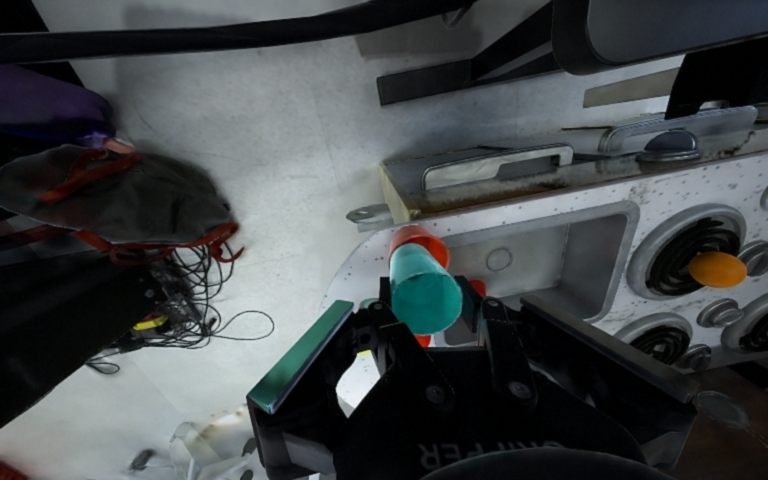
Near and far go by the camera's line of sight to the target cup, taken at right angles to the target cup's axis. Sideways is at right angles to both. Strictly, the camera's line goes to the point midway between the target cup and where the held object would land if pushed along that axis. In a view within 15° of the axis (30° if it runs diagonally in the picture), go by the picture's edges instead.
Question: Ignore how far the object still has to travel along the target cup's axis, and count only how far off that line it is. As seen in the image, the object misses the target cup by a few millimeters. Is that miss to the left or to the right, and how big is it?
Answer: To the left, 7.5 mm
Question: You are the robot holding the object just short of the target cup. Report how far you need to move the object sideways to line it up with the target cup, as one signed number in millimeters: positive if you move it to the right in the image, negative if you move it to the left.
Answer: +7.5 mm
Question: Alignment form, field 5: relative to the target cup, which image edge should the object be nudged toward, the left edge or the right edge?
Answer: Right edge
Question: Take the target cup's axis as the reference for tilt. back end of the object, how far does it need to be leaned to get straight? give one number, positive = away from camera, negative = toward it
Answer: +5.3°
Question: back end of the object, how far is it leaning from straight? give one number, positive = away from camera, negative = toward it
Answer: -5.3°
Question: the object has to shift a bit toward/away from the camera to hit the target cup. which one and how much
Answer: away, 7.9 mm
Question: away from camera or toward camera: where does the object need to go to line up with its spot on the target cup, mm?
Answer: away from camera, 7.9 mm
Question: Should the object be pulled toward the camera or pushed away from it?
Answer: pushed
